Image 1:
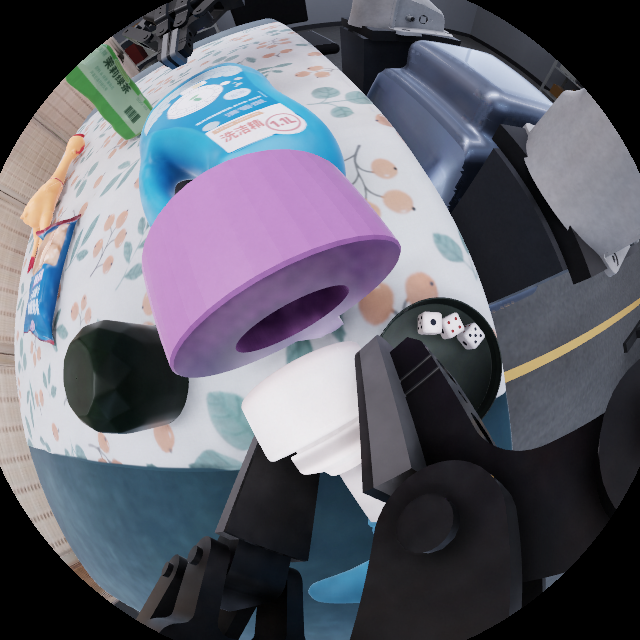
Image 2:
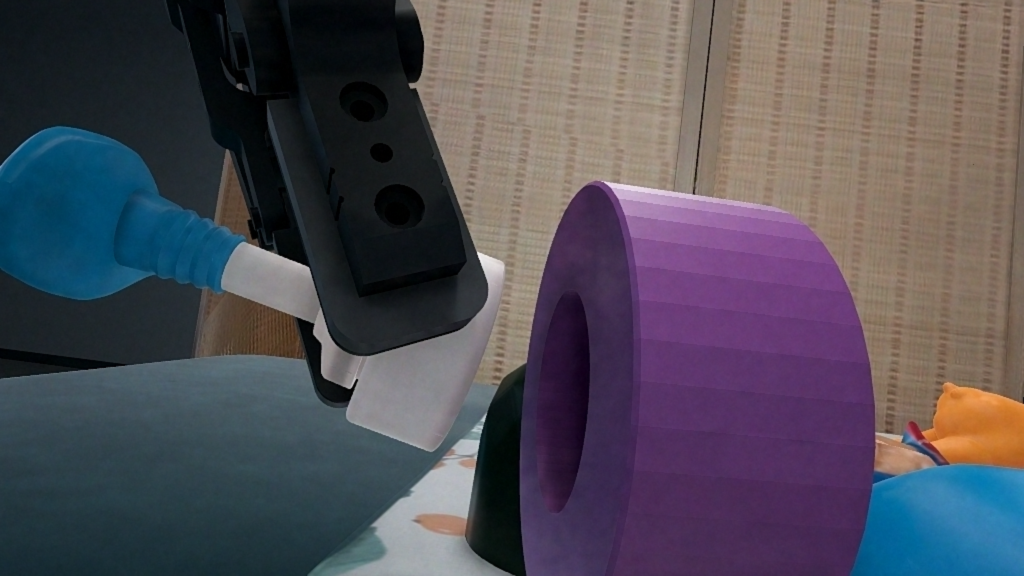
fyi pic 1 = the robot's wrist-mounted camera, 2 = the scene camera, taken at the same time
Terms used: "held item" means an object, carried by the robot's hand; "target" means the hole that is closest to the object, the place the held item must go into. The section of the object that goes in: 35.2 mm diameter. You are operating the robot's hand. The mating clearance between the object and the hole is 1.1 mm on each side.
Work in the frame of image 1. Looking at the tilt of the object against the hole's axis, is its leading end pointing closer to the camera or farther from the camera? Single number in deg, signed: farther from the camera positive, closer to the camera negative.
+15
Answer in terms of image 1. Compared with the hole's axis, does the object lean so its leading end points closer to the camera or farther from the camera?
farther
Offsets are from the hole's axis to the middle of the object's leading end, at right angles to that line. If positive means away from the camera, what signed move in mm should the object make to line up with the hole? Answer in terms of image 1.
+4 mm
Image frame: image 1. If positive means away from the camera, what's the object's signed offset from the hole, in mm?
-4 mm
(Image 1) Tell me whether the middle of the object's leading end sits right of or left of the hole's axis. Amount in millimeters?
6 mm left
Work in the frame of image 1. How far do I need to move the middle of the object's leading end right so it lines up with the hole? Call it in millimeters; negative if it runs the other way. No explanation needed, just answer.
+6
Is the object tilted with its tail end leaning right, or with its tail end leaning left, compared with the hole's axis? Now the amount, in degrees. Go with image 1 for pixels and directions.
1° right
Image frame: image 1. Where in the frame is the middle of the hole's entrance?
(294,322)
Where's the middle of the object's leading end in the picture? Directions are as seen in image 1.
(302,380)
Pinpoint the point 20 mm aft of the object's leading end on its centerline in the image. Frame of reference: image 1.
(341,445)
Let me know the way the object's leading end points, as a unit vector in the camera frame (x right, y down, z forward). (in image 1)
[-0.50, -0.75, 0.42]
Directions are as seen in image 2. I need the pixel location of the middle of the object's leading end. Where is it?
(467,354)
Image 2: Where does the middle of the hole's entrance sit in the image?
(558,396)
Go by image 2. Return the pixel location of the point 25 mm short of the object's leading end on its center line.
(330,302)
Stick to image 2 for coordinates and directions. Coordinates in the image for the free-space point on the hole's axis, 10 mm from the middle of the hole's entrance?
(501,391)
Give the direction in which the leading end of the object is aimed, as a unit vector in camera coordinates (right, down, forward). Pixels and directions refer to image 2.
[0.91, 0.37, 0.17]
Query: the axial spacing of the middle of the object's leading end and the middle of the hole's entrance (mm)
16
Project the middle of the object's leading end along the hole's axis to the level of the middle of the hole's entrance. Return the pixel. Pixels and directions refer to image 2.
(555,363)
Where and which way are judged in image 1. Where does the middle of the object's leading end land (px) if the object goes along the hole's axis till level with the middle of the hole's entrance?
(274,328)
